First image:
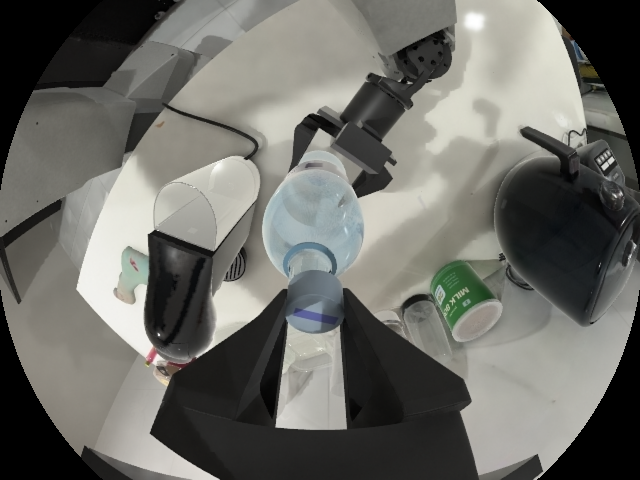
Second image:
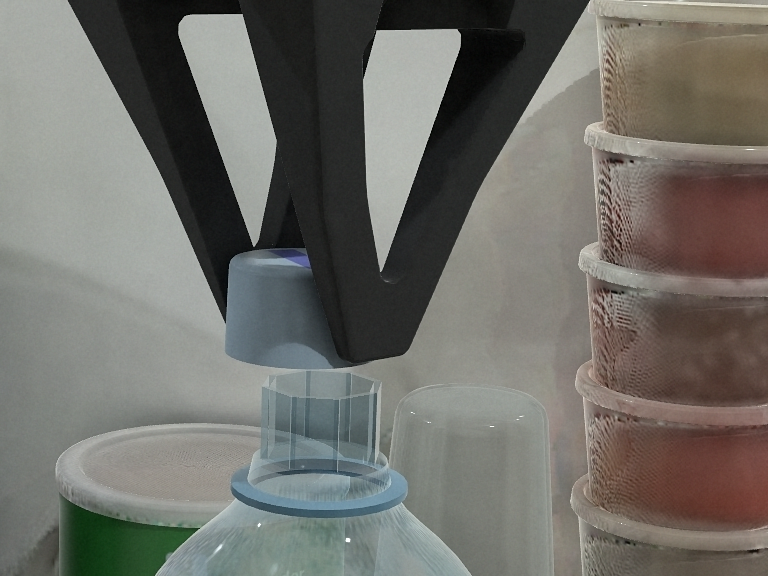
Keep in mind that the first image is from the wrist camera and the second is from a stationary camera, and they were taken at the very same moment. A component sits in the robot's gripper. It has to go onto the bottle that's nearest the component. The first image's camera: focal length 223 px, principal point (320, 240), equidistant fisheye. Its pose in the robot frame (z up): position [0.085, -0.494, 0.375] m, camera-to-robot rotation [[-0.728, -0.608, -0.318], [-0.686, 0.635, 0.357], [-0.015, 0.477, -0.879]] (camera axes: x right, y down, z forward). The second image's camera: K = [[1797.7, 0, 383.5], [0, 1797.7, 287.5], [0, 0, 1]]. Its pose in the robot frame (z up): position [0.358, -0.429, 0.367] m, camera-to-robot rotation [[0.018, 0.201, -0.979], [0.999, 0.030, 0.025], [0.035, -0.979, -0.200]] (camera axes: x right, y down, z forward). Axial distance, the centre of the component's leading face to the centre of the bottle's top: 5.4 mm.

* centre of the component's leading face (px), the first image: (315, 291)
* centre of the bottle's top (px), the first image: (307, 287)
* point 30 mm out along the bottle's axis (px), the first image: (304, 331)
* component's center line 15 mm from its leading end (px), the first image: (314, 313)
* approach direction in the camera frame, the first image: [0.02, -0.48, 0.88]
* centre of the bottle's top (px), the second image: (322, 383)
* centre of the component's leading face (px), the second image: (302, 351)
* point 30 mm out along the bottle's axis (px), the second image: (326, 223)
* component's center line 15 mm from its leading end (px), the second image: (304, 271)
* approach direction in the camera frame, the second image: [-0.03, 0.98, 0.20]
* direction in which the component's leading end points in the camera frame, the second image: [-0.04, 0.98, 0.18]
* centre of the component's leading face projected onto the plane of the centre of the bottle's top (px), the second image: (301, 380)
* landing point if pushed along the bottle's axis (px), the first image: (315, 285)

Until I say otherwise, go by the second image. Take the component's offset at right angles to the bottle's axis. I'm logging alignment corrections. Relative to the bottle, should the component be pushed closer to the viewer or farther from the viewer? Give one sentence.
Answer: It should be pushed closer to the viewer.

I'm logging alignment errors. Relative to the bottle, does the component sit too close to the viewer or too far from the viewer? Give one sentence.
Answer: It sits too far from the viewer.

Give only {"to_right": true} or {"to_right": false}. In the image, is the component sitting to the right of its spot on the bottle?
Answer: {"to_right": false}

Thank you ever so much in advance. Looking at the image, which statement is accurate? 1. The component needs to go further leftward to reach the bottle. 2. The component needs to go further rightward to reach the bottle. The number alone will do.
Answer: 2

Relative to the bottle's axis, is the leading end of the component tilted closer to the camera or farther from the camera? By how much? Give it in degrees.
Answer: closer, 1 degree

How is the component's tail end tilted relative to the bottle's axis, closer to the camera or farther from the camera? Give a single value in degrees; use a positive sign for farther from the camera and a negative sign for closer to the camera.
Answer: 1

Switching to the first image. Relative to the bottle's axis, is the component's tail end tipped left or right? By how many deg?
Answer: right, 1 degree
